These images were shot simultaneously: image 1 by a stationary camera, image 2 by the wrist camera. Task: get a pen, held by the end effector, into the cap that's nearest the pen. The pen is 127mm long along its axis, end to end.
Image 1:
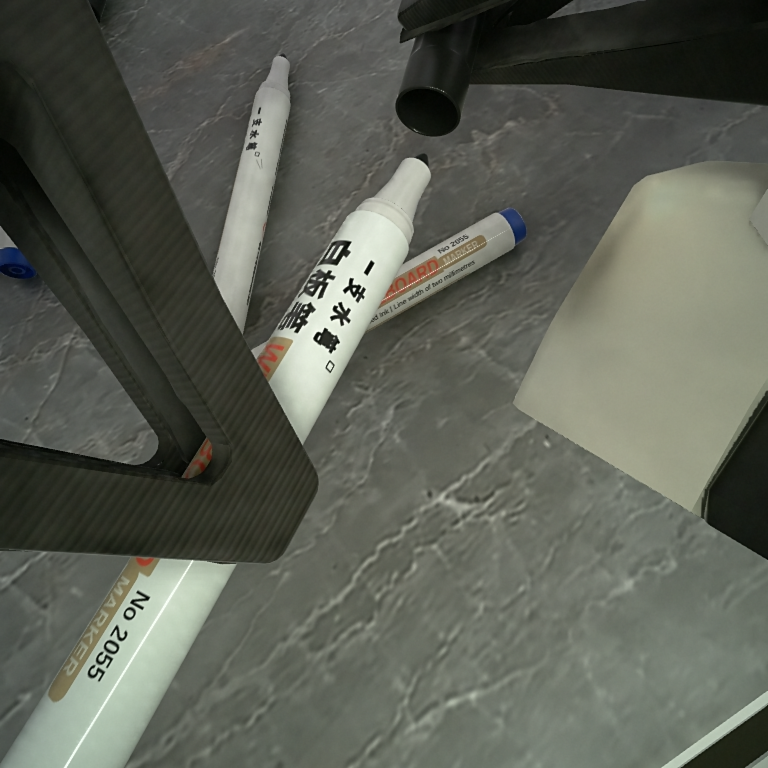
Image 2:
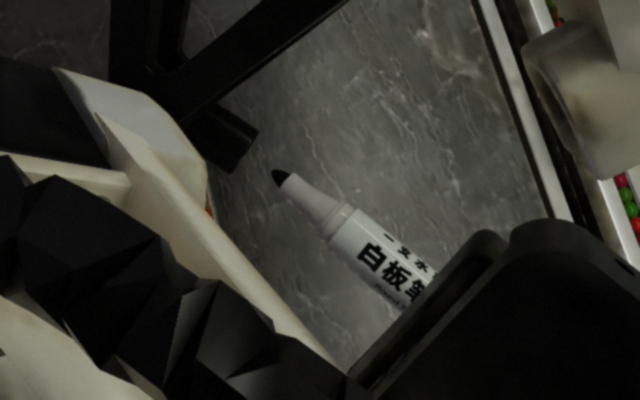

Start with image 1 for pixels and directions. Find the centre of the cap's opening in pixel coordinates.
(427, 113)
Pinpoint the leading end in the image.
(425, 155)
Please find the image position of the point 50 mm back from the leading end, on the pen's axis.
(313, 344)
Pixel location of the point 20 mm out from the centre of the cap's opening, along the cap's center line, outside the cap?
(405, 193)
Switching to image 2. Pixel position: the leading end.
(272, 170)
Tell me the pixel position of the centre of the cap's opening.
(244, 153)
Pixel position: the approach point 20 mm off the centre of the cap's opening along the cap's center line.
(309, 196)
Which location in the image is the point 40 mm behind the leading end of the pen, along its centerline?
(390, 268)
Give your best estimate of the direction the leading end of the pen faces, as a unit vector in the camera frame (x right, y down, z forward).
[-0.77, -0.63, 0.11]
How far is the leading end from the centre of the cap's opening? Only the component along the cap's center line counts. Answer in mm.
8.3 mm
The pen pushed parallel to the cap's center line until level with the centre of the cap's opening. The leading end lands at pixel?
(245, 153)
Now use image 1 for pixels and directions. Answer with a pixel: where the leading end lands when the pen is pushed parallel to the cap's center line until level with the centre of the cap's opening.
(433, 123)
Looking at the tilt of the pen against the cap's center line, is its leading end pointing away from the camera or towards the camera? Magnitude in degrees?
Away, 7 deg
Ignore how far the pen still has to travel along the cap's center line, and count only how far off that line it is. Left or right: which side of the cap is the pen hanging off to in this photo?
right
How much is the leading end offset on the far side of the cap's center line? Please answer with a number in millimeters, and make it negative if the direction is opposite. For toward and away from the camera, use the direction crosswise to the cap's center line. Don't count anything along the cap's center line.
2.3
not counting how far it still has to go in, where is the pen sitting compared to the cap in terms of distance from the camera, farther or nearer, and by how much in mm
farther, 2.3 mm
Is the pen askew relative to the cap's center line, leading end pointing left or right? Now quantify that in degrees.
Right, 12 deg
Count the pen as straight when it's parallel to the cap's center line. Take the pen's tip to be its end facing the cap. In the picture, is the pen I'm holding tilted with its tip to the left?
No
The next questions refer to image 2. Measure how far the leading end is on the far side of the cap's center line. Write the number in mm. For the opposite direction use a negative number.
3.0
